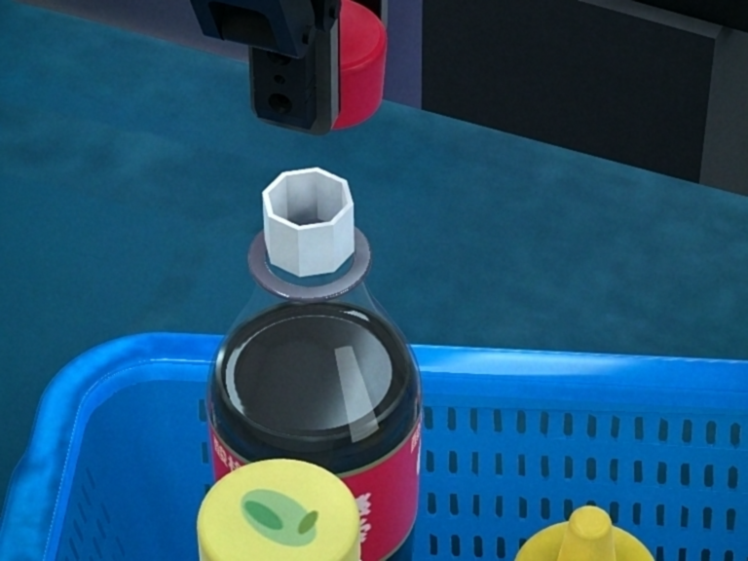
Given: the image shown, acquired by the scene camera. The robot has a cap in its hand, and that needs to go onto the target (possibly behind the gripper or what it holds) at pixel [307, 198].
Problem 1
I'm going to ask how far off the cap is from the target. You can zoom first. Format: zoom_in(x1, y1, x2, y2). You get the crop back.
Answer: zoom_in(140, 20, 460, 340)
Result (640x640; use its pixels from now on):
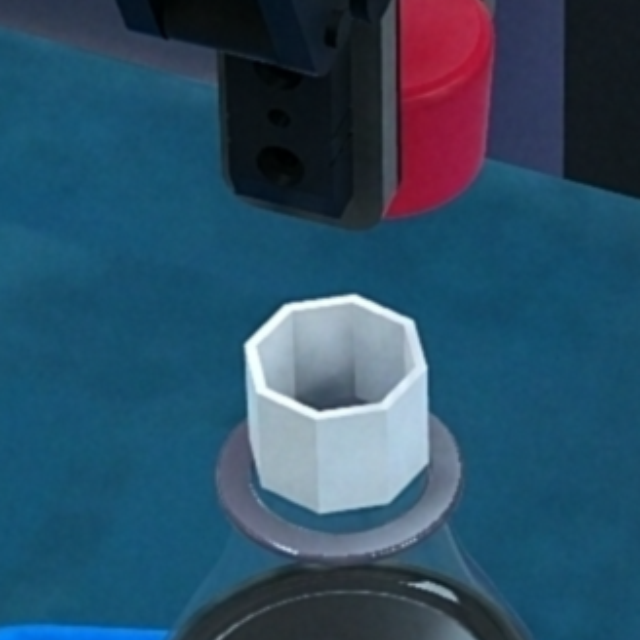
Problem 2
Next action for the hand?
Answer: Tilt the cap's tail end 4° left, pivoting on its bottom. Shift the cap 5.4 mm left and 6.5 mm closer to the camera. Then slide it straight on.
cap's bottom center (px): (370, 139)
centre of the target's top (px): (335, 356)
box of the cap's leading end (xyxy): [255, 63, 485, 218]
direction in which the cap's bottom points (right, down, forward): [-0.06, 0.69, 0.72]
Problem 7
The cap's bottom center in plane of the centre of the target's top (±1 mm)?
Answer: no
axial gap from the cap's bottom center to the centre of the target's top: 32.4 mm
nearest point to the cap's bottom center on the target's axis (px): (329, 173)
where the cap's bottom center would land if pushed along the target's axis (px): (374, 322)
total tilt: 4°
